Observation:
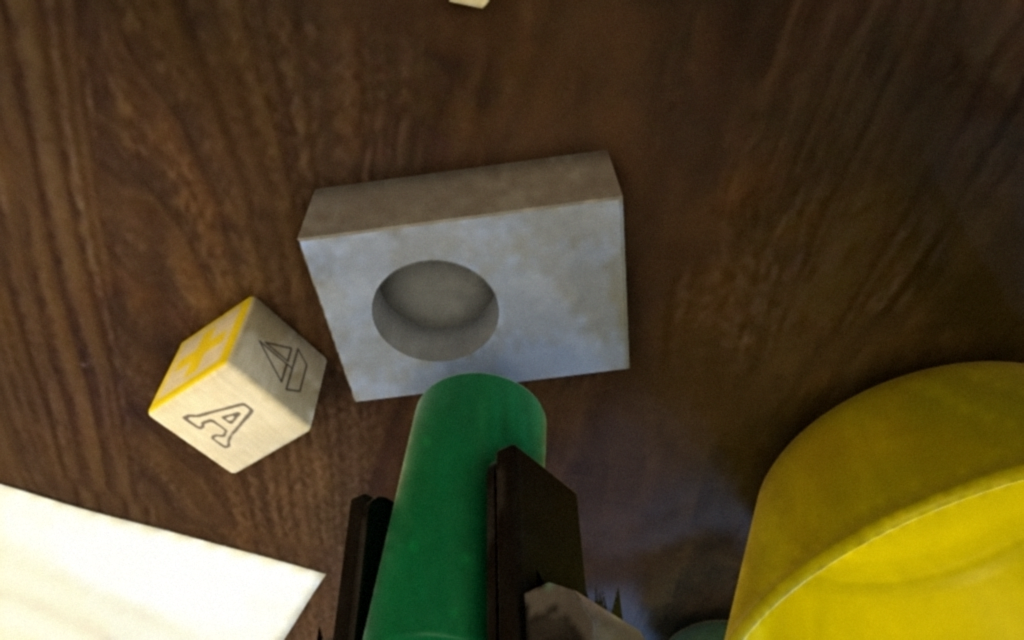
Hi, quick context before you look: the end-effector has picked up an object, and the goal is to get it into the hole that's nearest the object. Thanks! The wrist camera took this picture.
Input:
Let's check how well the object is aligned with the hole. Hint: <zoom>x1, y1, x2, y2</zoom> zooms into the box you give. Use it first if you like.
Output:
<zoom>230, 90, 780, 640</zoom>
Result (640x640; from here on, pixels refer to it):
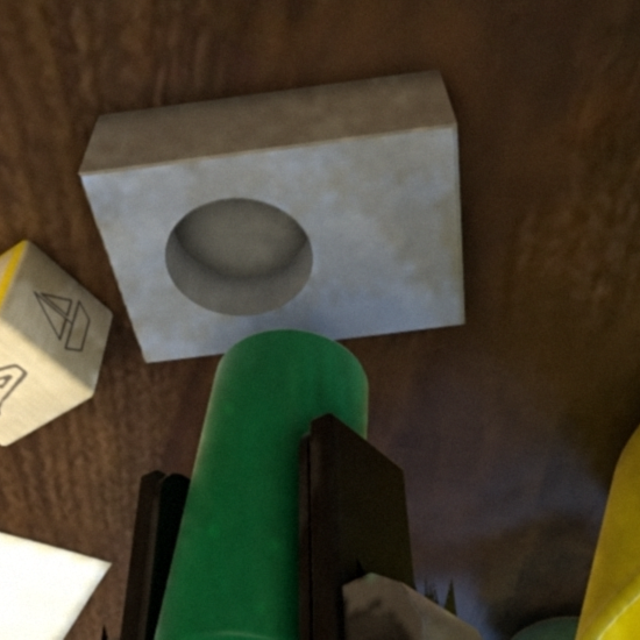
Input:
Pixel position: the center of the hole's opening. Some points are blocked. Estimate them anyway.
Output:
(239, 260)
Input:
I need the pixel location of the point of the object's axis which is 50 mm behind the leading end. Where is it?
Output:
(259, 628)
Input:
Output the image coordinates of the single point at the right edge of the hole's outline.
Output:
(313, 262)
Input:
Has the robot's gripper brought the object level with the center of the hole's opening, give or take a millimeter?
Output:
no
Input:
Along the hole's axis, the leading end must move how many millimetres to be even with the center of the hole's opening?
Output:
24.9 mm
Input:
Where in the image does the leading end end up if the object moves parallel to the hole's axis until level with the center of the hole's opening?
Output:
(291, 300)
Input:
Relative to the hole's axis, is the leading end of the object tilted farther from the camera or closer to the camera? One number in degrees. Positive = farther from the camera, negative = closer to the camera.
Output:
-1
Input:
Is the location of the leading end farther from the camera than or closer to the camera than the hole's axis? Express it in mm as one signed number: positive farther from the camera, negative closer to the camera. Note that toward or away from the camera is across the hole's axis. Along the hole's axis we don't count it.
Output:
10.4
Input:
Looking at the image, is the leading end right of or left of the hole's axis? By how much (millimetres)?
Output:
right, 11.1 mm
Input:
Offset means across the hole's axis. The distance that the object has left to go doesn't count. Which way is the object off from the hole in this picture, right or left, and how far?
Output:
Right, 11.1 mm
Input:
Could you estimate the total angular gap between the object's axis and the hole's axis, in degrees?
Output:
6°
